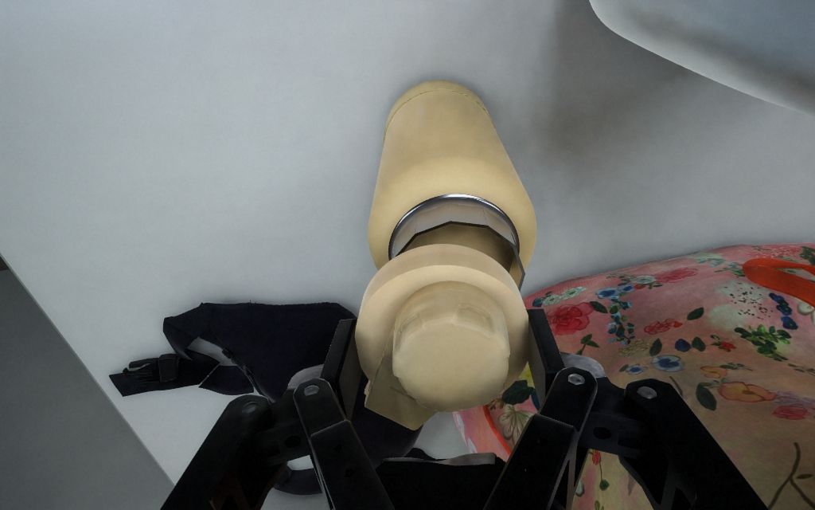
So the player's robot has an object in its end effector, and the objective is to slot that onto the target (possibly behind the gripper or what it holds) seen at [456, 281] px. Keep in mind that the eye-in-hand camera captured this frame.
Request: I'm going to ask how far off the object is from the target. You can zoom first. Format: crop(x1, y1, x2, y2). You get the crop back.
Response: crop(280, 140, 640, 500)
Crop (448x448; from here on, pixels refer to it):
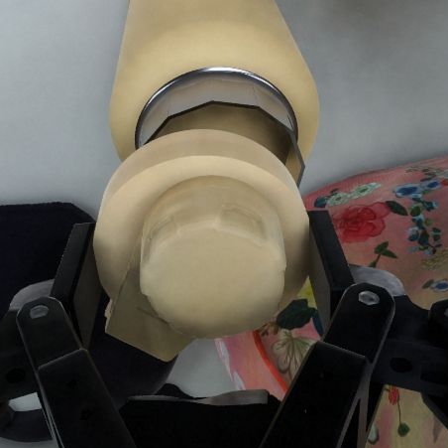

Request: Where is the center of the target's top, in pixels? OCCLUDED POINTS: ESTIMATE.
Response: [219, 175]

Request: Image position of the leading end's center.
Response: [200, 220]

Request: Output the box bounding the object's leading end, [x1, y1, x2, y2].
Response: [100, 128, 301, 300]

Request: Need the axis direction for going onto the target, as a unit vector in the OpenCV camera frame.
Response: [0.02, -0.52, 0.85]

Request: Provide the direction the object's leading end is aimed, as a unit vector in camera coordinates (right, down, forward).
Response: [0.04, -0.42, 0.91]

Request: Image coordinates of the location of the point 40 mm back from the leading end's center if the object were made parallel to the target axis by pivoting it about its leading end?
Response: [205, 310]

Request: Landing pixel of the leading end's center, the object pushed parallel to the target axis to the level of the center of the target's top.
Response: [197, 183]

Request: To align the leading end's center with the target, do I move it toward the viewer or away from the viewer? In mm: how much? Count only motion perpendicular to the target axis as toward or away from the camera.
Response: toward, 3 mm

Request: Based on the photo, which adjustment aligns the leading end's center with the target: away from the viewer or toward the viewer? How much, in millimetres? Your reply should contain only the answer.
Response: toward, 3 mm

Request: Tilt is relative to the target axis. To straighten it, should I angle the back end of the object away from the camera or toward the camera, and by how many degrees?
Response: Away from the camera, 6 degrees

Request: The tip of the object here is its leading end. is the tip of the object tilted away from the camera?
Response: yes

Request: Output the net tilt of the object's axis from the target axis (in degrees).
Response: 6°
